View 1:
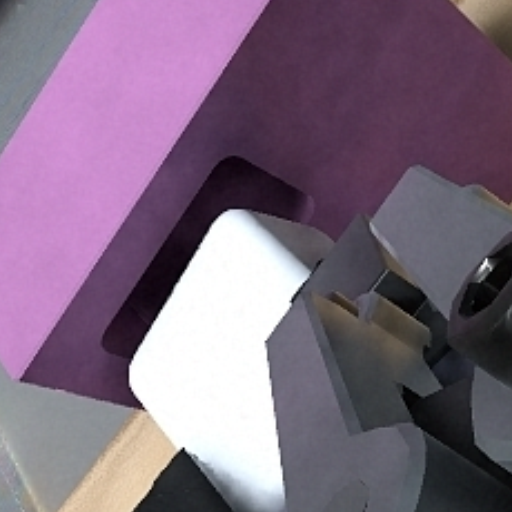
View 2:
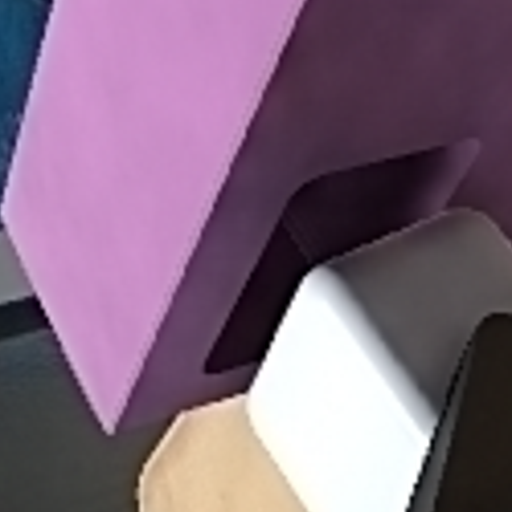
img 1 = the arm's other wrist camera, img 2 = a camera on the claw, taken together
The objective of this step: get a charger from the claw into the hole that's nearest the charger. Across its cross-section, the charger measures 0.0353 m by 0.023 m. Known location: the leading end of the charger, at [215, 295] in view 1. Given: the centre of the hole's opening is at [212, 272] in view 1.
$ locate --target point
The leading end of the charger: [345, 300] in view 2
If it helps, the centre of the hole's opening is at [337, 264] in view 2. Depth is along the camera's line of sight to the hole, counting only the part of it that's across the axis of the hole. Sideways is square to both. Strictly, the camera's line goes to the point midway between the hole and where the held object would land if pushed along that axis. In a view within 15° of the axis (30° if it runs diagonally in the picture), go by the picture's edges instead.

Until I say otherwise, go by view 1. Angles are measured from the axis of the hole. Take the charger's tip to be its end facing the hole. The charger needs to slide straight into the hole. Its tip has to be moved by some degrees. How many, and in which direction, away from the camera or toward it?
4 degrees, away from the camera.

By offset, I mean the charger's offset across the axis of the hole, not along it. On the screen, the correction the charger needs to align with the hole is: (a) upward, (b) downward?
(a) upward

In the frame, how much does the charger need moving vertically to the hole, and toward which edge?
2.3 mm, toward the top edge

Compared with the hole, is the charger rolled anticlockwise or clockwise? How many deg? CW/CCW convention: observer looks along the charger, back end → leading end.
anticlockwise, 8°

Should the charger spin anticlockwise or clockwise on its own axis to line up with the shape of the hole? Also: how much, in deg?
clockwise, 8°

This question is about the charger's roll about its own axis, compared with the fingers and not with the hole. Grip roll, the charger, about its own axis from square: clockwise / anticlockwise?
anticlockwise
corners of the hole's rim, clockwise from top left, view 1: [226, 149], [321, 202], [199, 379], [92, 348]
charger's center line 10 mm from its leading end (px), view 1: [249, 332]
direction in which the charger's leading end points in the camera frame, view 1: [-0.58, -0.56, 0.60]
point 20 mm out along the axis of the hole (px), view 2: [434, 406]
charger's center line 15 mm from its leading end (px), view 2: [420, 406]
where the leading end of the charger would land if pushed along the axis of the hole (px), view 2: [329, 277]
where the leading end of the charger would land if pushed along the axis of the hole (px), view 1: [203, 284]
